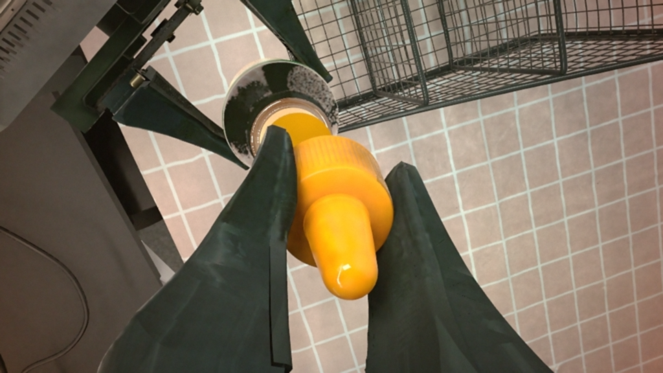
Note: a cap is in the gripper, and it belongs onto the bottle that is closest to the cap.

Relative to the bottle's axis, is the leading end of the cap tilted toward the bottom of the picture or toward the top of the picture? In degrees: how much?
10° up
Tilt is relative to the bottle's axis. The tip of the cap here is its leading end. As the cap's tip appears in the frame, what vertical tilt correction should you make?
Tip tilted down
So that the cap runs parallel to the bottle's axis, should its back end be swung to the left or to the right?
Right
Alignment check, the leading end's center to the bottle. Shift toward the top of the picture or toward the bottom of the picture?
Up
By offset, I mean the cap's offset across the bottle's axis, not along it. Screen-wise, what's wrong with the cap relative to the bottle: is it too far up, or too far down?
It's too far down on the screen.
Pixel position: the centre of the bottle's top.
(298, 149)
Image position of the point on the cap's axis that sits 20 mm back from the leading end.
(336, 222)
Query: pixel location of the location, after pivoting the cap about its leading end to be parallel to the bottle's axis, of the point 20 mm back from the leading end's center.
(341, 208)
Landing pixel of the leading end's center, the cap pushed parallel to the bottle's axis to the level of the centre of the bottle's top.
(310, 161)
